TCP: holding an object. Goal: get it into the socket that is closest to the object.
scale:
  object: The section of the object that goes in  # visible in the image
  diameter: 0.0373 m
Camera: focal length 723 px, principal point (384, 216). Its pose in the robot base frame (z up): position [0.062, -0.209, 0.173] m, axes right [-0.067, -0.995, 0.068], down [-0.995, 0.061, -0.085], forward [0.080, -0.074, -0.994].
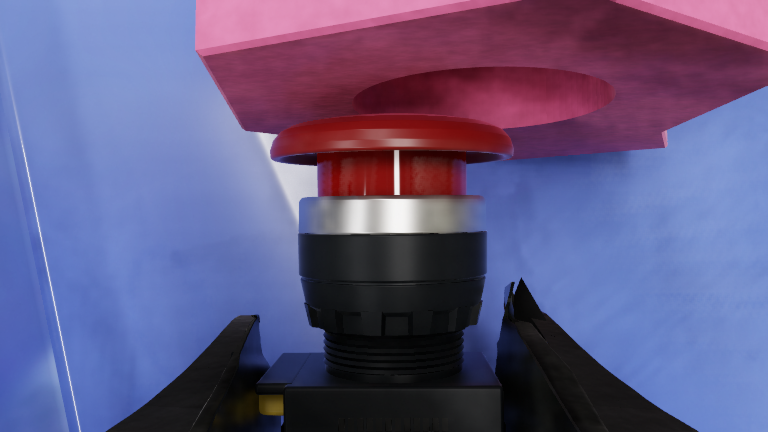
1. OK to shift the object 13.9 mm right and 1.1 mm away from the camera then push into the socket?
Not yet. Tilt the object's tail end 5.2° toward the camera, pivoting on its leading end. Then make that move, and push it straight in.
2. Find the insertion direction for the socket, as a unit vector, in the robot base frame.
[1.00, -0.06, 0.00]
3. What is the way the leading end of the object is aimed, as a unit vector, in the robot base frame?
[0.99, -0.05, 0.09]
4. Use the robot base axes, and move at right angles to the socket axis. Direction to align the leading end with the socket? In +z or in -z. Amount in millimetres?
0.9 mm +z
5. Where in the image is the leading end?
(391, 119)
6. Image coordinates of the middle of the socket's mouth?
(480, 103)
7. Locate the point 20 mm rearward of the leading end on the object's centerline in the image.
(392, 248)
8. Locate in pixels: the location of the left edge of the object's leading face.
(291, 121)
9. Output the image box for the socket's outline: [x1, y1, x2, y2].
[351, 66, 615, 130]
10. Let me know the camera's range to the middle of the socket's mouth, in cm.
11.5 cm
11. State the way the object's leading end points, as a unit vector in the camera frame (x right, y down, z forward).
[-0.01, -1.00, -0.01]
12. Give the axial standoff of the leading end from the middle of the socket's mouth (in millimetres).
2.3
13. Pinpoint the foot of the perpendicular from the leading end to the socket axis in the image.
(480, 118)
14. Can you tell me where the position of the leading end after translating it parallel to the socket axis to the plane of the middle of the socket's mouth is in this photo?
(391, 104)
